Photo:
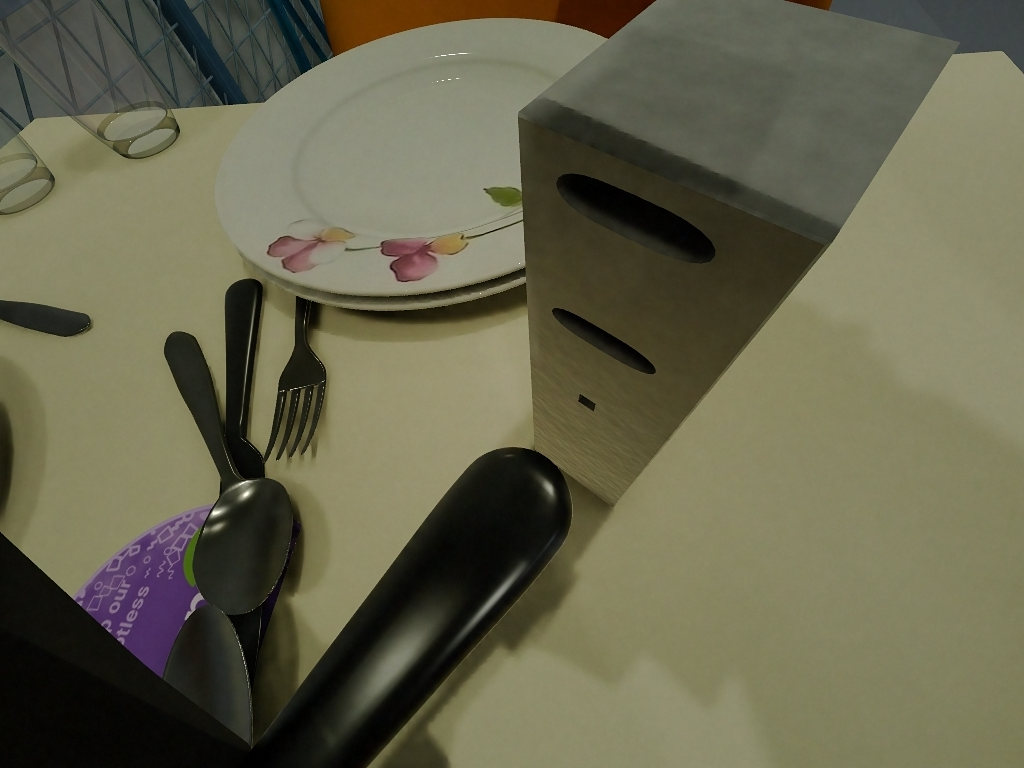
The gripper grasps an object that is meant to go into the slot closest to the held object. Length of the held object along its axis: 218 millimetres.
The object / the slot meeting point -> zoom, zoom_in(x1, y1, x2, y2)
zoom_in(240, 148, 860, 768)
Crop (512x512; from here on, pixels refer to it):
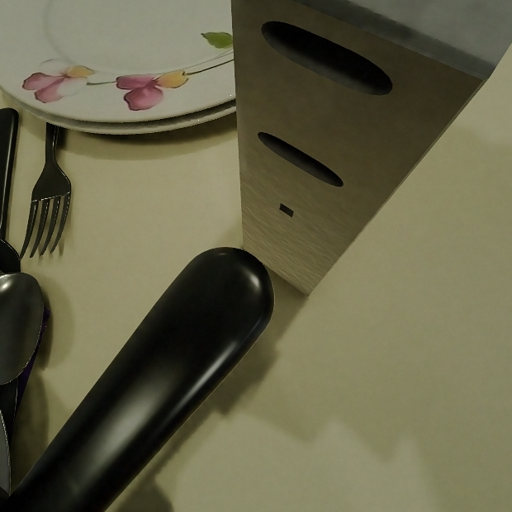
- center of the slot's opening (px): (298, 158)
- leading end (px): (254, 256)
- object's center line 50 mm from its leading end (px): (88, 469)
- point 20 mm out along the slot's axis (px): (246, 221)
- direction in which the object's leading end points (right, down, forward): [0.63, -0.74, 0.23]
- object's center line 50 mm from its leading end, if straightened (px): (79, 480)
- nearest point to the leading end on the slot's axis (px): (234, 235)
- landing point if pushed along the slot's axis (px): (315, 179)
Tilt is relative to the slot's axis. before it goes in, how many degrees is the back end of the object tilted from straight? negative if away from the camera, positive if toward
-5°
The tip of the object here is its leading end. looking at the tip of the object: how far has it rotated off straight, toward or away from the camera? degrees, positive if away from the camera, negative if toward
-5°
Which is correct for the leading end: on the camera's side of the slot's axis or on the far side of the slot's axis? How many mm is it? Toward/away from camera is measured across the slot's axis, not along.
far side, 2.9 mm
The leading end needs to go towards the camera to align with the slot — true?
yes
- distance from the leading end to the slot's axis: 6.7 mm
